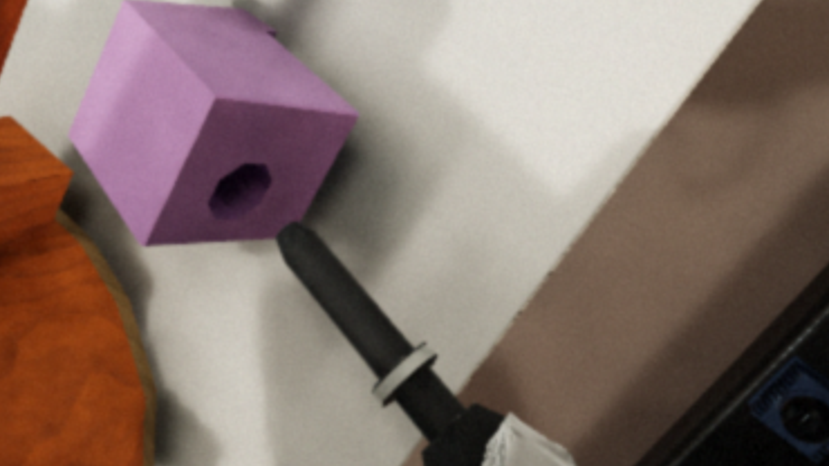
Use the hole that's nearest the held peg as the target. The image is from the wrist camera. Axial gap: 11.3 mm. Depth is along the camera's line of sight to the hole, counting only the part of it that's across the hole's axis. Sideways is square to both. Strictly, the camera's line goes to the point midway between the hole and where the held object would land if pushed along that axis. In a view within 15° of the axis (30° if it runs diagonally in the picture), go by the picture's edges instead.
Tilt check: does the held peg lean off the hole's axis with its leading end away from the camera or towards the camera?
Towards

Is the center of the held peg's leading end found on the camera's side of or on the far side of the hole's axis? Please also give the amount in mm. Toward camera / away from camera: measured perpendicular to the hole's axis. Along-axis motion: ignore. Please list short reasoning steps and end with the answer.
Leading end at [286, 230], hole at [240, 192]
Gap along the axis ≈ 11.3 mm
Pushed straight in, it lands at [251, 190]
Its miss has a component of 5.7 px away from the camera
Scale that way ≈ 3.28 px/mm
Offset = 5.7 / 3.28 = 1.7 mm
Final answer: Far side, 1.7 mm
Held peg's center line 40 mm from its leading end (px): [447, 426]
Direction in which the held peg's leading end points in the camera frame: [-0.62, -0.66, 0.43]
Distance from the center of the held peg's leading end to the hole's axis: 2.4 mm
